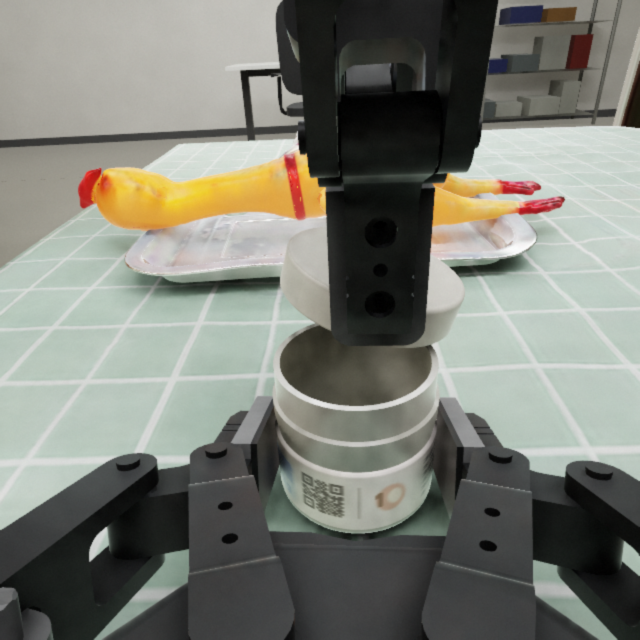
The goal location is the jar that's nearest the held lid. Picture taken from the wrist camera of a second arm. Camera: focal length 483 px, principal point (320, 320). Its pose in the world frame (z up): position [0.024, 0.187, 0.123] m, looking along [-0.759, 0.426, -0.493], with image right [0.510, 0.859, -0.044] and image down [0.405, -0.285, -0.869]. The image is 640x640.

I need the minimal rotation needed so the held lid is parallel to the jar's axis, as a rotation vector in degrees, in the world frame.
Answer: [13, -9, 0]

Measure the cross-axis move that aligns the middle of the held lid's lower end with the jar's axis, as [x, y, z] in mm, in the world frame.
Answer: [12.8, -13.1, 0.0]

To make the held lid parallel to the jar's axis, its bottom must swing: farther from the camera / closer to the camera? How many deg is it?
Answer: 0.2° closer

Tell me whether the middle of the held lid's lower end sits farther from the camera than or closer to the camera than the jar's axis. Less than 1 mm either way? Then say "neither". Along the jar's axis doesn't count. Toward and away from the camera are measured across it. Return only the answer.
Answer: Farther

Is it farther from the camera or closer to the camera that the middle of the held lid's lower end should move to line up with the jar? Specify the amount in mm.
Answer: 18.0 mm closer

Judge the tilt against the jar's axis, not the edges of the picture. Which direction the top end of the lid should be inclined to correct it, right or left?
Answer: It should be inclined to the left.

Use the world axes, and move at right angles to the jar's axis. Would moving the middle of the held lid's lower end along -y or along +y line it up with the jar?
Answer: -y

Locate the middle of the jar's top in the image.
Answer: (354, 357)

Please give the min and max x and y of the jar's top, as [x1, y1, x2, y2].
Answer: [272, 317, 437, 410]

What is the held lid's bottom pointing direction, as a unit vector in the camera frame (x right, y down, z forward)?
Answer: [-0.22, 0.84, 0.50]

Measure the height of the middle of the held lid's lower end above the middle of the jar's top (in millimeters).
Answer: 9.8

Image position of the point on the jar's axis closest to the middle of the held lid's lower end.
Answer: (354, 326)

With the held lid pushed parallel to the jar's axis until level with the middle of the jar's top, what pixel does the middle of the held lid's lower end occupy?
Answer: (366, 324)
